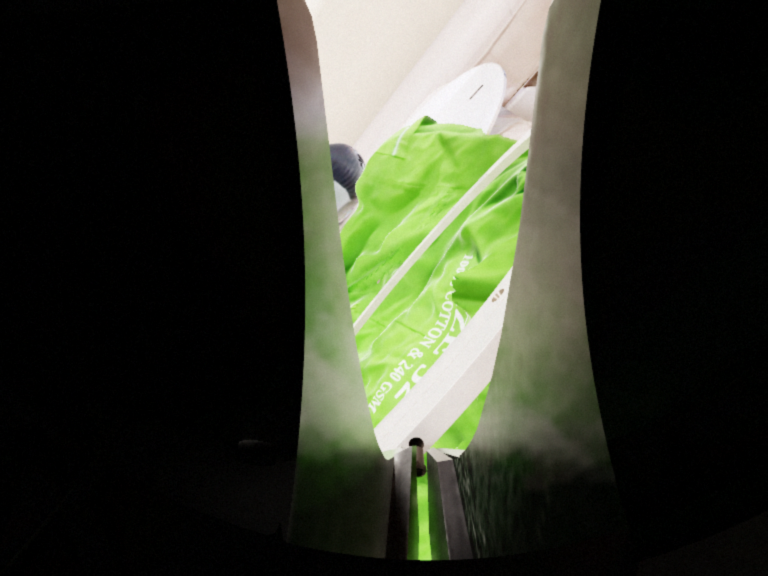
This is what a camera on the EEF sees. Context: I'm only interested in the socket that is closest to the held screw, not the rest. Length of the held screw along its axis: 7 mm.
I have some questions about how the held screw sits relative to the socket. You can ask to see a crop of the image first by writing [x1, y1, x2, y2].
[360, 390, 460, 490]
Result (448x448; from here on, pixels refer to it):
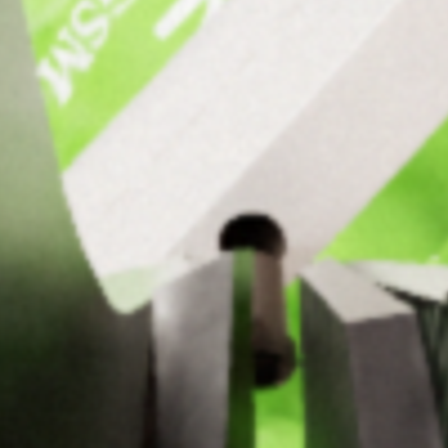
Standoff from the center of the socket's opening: 2.0 mm
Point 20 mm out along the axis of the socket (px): (263, 445)
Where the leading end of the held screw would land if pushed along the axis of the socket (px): (250, 255)
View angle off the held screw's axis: 54°

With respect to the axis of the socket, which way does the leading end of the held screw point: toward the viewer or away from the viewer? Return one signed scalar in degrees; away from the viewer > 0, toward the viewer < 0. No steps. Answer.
-22

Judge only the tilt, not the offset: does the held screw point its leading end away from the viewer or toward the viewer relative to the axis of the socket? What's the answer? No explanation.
Toward
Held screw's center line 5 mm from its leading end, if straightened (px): (253, 318)
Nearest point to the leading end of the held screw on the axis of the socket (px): (253, 260)
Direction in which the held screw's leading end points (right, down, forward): [-0.01, -0.54, 0.84]

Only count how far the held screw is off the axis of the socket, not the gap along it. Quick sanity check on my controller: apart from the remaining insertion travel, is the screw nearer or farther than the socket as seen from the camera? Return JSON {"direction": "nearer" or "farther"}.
{"direction": "farther"}

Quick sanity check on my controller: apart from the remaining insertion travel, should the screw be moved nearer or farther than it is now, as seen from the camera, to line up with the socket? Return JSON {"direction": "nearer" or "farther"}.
{"direction": "nearer"}
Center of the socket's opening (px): (252, 243)
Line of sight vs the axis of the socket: 31°
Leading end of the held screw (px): (251, 272)
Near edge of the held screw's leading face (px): (250, 251)
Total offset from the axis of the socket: 0.8 mm
